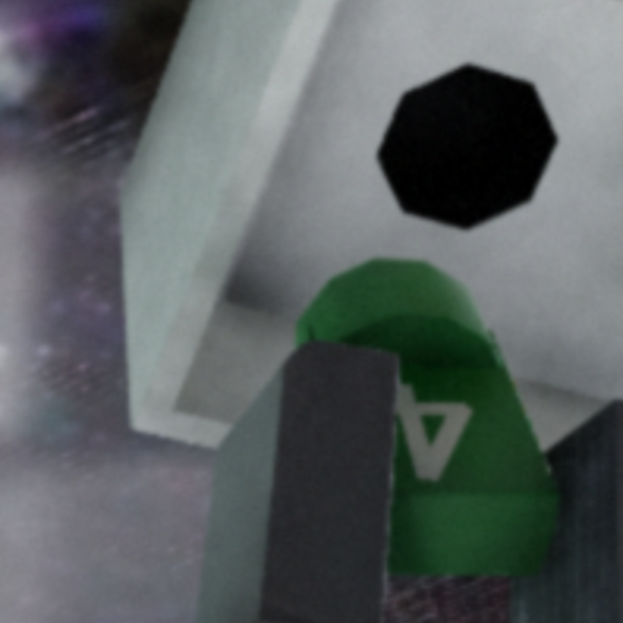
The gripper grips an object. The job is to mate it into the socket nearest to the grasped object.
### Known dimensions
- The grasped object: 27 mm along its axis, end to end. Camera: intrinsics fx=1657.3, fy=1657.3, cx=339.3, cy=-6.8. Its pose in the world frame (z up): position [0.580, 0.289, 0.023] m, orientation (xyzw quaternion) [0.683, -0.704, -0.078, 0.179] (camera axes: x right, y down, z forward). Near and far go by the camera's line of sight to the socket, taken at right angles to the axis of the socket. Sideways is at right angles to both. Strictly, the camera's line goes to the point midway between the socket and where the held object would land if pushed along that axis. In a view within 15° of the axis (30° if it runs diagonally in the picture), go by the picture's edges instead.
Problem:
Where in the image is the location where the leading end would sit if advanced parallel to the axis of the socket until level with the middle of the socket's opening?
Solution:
[332, 163]
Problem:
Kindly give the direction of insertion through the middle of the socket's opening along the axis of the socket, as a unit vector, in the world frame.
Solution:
[0.00, 0.00, -1.00]
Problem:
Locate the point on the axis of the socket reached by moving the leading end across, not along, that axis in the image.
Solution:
[548, 311]
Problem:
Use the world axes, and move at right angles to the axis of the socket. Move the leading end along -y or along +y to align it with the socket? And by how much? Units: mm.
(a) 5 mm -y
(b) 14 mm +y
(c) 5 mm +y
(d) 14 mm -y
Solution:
d
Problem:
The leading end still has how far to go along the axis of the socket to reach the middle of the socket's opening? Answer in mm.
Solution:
32 mm
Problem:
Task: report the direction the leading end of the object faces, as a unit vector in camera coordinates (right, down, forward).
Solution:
[-0.13, -0.33, 0.93]
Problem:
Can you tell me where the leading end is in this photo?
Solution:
[385, 331]
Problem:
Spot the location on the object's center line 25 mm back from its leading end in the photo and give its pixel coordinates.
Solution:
[440, 517]
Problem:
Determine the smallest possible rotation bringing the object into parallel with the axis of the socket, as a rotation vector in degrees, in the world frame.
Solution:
[1, -1, 0]
